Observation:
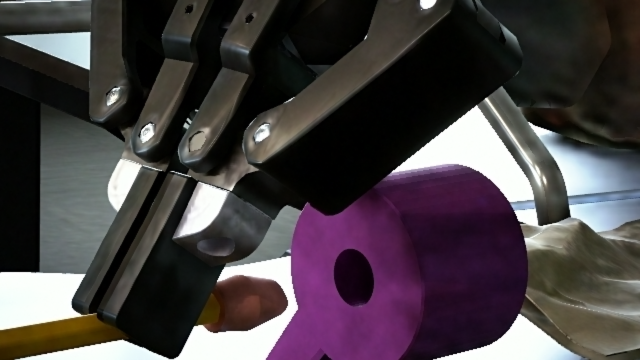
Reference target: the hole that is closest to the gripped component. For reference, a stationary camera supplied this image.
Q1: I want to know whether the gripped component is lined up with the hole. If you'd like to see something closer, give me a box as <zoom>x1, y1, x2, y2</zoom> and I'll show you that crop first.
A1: <zoom>160, 70, 450, 360</zoom>
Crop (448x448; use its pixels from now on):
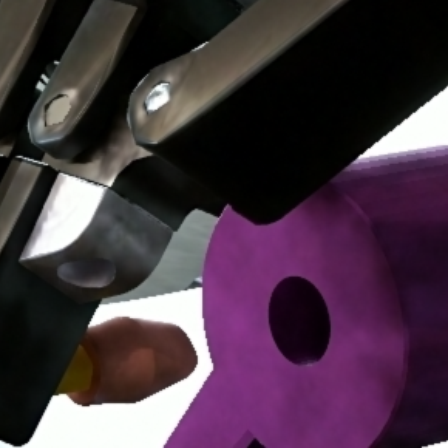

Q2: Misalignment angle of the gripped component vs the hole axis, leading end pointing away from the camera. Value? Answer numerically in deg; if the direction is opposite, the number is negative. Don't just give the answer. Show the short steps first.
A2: If it were straight, the gripped component would be seen about 51° from end-on
It's seen about 50° from end-on
Its back end leans 51 - 50 = 1° closer to the camera, so its leading end points farther from the camera
=> 1

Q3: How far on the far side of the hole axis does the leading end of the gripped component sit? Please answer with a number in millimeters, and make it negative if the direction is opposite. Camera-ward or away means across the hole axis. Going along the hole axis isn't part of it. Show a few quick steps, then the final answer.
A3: Leading end at [188, 348], hole at [299, 321]
Gap along the axis ≈ 25.1 mm
Pushed straight in, it lands at [305, 324]
Its miss has a component of 5.8 px closer to the camera
Scale that way ≈ 4.1 px/mm
Offset = 5.8 / 4.1 = 1.4 mm
=> -1.4
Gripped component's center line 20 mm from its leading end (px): [89, 366]
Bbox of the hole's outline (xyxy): [268, 276, 330, 366]
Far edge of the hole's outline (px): [269, 327]
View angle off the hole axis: 48 deg
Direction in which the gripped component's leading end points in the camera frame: [0.74, -0.10, 0.66]
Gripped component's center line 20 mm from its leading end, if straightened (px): [89, 369]
